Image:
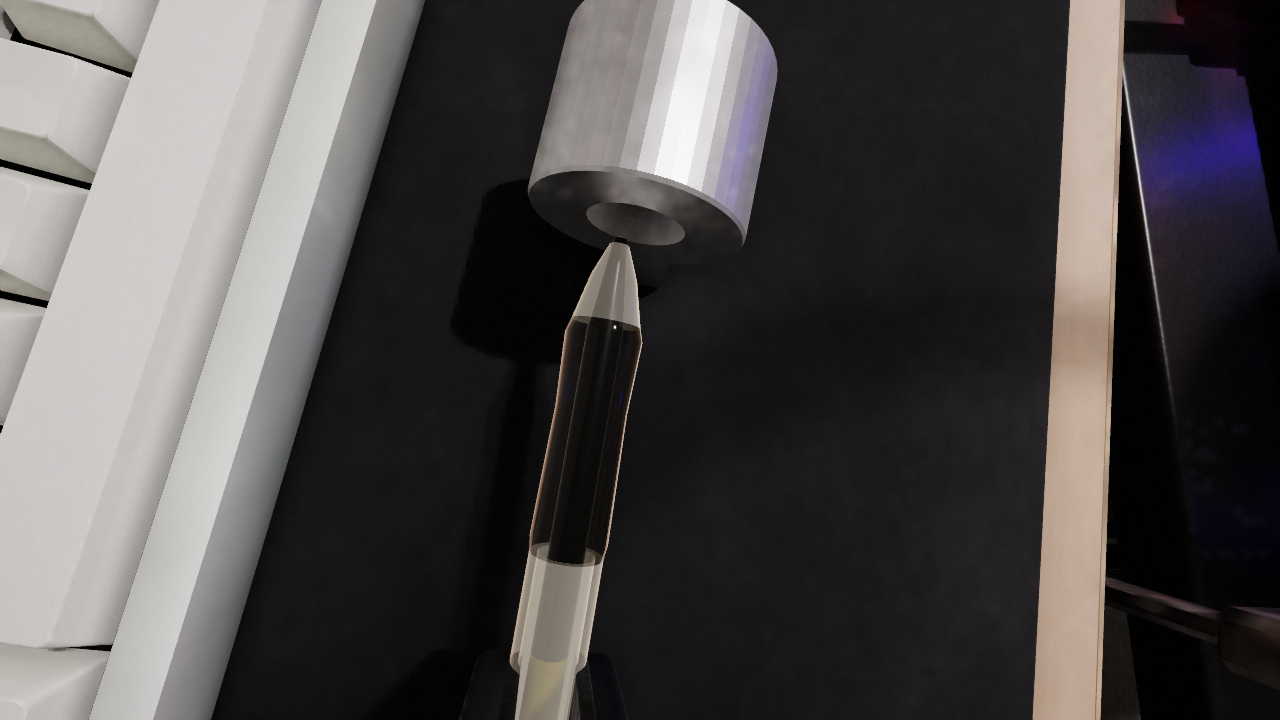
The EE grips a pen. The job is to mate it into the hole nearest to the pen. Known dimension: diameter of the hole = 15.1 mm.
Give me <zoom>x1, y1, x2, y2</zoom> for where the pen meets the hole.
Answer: <zoom>390, 120, 810, 540</zoom>
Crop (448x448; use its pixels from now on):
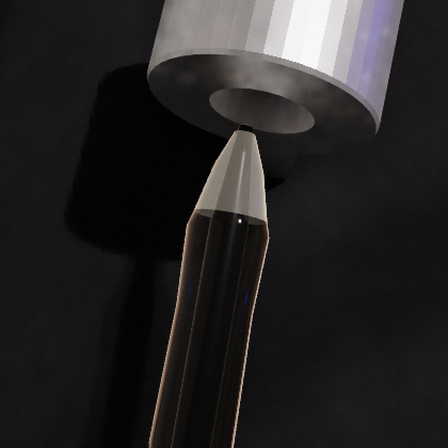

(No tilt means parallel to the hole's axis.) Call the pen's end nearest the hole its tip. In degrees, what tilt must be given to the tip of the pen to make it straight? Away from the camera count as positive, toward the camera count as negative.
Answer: +3°

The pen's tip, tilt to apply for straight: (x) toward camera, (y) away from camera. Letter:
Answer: y

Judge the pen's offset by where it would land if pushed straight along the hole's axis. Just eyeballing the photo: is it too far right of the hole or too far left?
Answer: It's too far left.

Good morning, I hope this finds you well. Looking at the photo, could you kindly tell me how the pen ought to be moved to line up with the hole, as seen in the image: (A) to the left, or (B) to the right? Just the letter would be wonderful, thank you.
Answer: B

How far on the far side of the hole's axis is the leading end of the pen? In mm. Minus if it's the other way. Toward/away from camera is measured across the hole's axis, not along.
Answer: 0

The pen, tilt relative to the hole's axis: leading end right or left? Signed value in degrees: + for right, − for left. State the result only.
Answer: -3
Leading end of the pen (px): (246, 123)
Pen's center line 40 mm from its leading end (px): (197, 407)
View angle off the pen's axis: 73°
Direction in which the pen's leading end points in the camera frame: [0.16, -0.98, 0.08]
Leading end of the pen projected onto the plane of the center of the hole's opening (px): (249, 110)
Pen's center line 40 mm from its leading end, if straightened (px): (182, 407)
